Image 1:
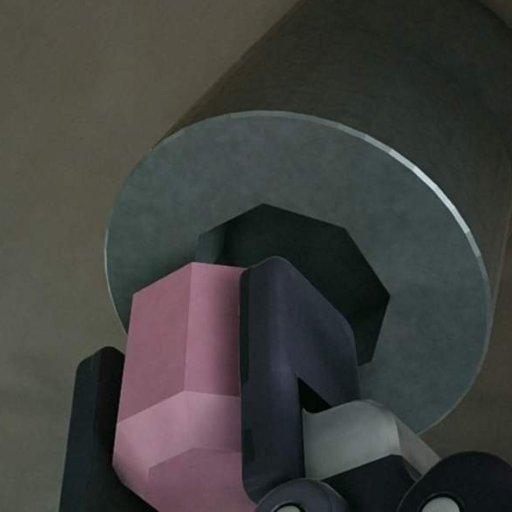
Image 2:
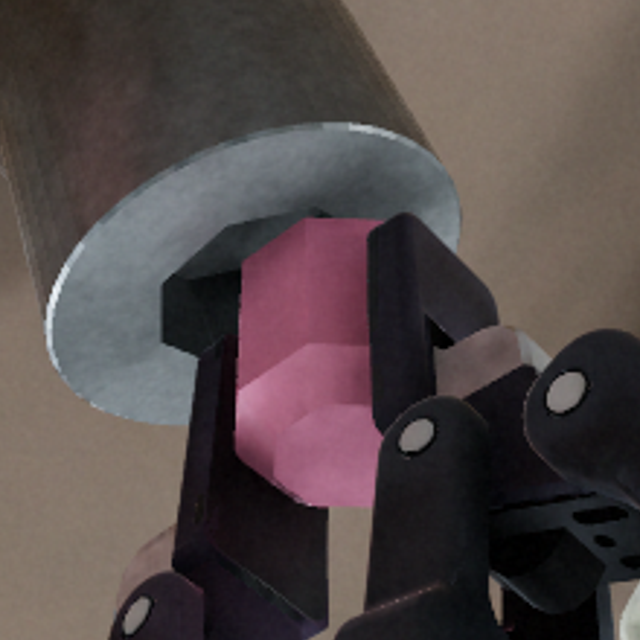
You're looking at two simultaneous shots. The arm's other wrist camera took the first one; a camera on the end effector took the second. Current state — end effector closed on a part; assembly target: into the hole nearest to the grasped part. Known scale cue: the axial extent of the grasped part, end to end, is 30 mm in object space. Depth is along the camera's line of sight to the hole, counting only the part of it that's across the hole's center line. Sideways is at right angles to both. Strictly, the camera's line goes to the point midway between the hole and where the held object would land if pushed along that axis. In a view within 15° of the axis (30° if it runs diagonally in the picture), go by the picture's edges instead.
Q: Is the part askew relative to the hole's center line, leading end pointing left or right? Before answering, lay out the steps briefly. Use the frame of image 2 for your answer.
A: Leading end at (338, 294)
30 mm back along its center line: (348, 457)
If it were straight, that would be at (420, 470)
The difference has a component of 61.5 px left
At about 8.01 px/mm, that's 61.5 / 8.01 = 7.7 mm
Its tail end leans asin(7.7 / 30) = 15° that way, so its leading end points right
Answer: Right
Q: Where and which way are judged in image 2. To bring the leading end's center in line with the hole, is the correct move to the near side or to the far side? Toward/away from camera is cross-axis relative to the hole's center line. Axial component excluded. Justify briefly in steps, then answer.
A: Image 2: leading end at (338, 294), hole at (265, 289)
Image 1: leading end at (218, 328), hole at (285, 298)
Let g be the gap along the axis, d the offset away from image 2's camera, and s the offset to the right in image 2
s ≈ 9.4 mm
In image 2 it looks 4.8 mm out along the axis: 0.8 g + 0.6 d - 0.02 s = 4.8
In image 1 it looks 9.3 mm out along the axis: 0.59 g - 0.69 d + 0.42 s = 9.3
Solving: g = 7.3 mm, d = -1.5 mm
Answer: Far side
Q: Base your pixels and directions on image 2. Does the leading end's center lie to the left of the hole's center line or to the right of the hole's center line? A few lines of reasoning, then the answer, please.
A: Leading end at (338, 294), hole at (265, 289)
Gap along the axis ≈ 7.3 mm
Pushed straight in, it lands at (321, 257)
Its miss has a component of 63.4 px right
Scale that way ≈ 6.76 px/mm
Offset = 63.4 / 6.76 = 9.4 mm
Answer: Right
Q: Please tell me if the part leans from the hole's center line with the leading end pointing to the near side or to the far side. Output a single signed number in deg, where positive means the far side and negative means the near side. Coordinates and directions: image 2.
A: 15
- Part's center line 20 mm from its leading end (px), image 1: (214, 431)
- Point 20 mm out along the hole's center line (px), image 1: (247, 370)
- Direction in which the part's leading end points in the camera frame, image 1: [0.03, -0.62, 0.79]
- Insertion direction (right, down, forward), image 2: [-0.36, -0.62, 0.70]
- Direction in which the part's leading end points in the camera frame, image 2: [-0.05, -0.51, 0.86]
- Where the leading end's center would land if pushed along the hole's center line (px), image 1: (232, 304)
